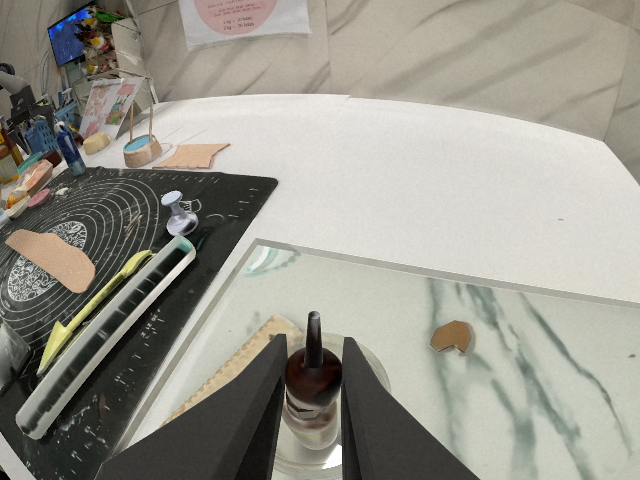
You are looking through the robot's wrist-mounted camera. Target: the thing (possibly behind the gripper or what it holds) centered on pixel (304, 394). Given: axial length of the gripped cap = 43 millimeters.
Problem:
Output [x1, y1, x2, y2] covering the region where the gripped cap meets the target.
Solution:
[240, 280, 400, 440]
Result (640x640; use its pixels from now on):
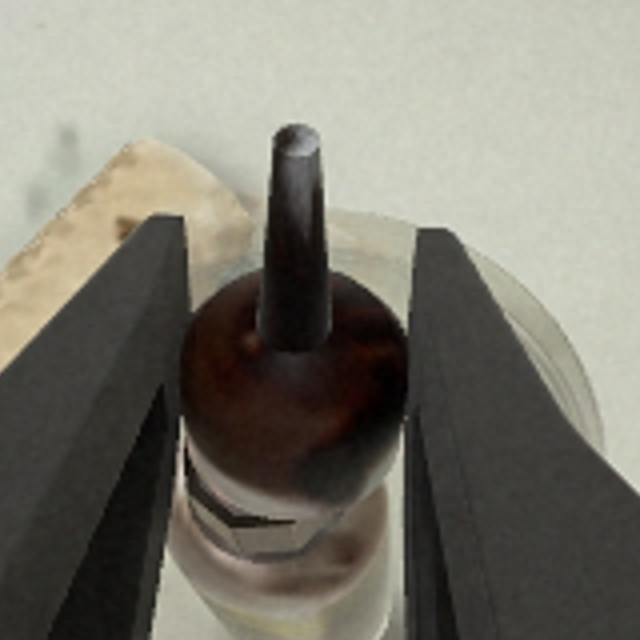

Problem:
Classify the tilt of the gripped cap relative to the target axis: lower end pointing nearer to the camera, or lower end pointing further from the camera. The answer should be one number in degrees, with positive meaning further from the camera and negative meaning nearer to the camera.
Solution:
-8

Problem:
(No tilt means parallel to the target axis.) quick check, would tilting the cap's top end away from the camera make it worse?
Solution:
yes

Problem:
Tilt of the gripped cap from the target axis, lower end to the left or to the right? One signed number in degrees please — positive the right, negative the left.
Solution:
-7

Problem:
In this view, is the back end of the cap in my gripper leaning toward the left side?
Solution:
No
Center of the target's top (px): (257, 458)
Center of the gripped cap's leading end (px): (293, 433)
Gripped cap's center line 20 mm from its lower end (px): (294, 318)
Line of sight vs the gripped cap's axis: 29 deg
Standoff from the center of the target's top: 6.9 mm
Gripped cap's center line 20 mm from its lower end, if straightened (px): (273, 353)
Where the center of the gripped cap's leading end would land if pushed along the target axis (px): (298, 456)
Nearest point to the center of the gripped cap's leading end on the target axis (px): (249, 436)
